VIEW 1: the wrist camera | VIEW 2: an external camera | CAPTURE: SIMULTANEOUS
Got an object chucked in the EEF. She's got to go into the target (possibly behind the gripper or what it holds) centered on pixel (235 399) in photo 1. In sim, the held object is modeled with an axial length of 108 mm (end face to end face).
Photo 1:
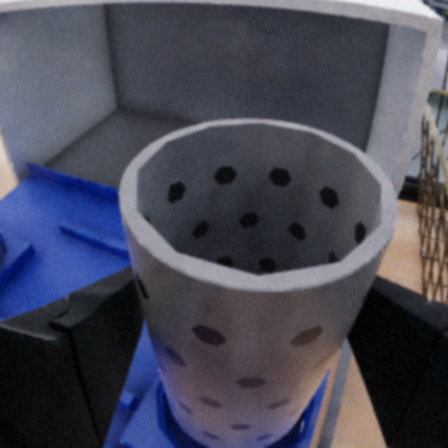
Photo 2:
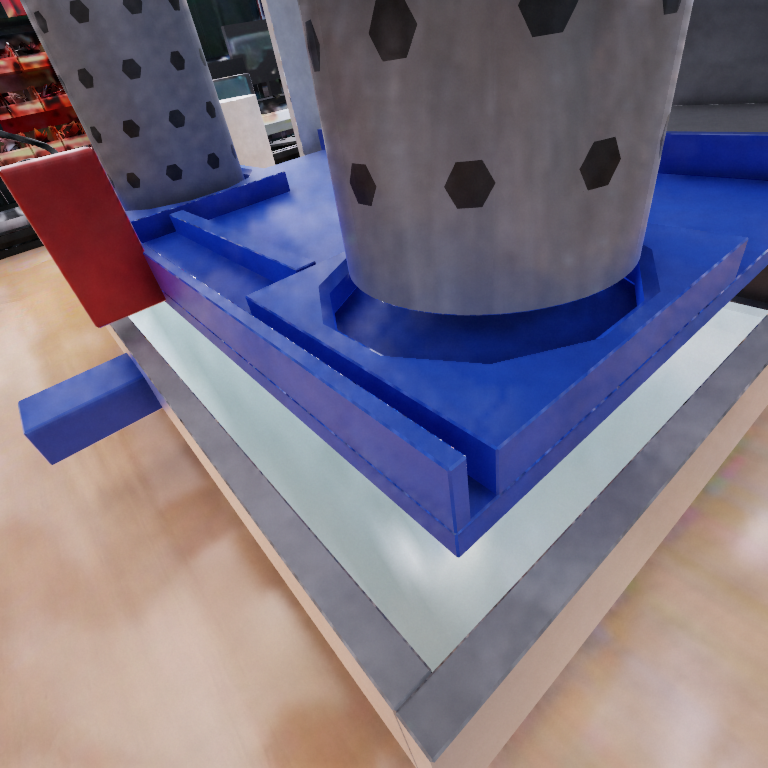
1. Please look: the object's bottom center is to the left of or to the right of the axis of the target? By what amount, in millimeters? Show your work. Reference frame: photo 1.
Bottom at (237, 388), target at (235, 399)
Gap along the axis ≈ 2.6 mm
Pushed straight in, it lands at (236, 390)
Its miss has a component of 0.4 px right
Scale that way ≈ 2.36 px/mm
Offset = 0.4 / 2.36 = 0.2 mm
Answer: 0.2 mm right
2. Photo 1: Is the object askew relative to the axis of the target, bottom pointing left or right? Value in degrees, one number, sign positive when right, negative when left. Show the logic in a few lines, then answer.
Bottom at (237, 388)
50 mm back along its center line: (244, 329)
If it were straight, that would be at (243, 334)
The difference has a component of 1.3 px right
At about 3.2 px/mm, that's 1.3 / 3.2 = 0.4 mm
Its upper end leans asin(0.4 / 50) = 0° that way
Answer: 0
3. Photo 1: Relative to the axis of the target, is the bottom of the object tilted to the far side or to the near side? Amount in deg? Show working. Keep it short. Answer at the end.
If it were straight, the object would be seen about 21° from end-on
It's seen about 22° from end-on
Its upper end leans 22 - 21 = 1° to the far side, so its bottom points to the near side
Answer: 1° to the near side
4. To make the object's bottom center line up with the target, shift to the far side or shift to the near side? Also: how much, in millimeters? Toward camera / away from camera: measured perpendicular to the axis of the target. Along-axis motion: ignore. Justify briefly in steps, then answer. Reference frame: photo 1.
Photo 1: bottom at (237, 388), target at (235, 399)
Photo 2: bottom at (484, 249), target at (475, 269)
Let g be the gap along the axis, d the offset away from photo 1's camera, and s the offset to the right in photo 1
s ≈ 0.2 mm
In photo 1 it looks 4.8 mm out along the axis: 0.32 g + 0.95 d = 4.8
In photo 2 it looks 3.8 mm out along the axis: 0.91 g + 0.36 d - 0.19 s = 3.8
Solving: g = 2.6 mm, d = 4.2 mm
Answer: 4.2 mm to the near side
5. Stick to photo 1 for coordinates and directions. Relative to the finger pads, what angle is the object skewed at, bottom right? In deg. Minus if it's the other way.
0
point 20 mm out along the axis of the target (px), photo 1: (237, 383)
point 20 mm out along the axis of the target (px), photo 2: (471, 166)
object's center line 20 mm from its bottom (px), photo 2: (484, 144)
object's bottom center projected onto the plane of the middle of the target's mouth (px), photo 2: (484, 261)
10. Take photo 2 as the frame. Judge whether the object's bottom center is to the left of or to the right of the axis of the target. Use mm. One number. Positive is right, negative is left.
2.1
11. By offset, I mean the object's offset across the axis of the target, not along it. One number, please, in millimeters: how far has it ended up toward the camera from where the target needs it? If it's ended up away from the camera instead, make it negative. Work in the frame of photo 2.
-3.7 mm
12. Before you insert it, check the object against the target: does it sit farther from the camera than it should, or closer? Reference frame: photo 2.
Farther
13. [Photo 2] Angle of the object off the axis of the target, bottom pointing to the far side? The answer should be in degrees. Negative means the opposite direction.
-1
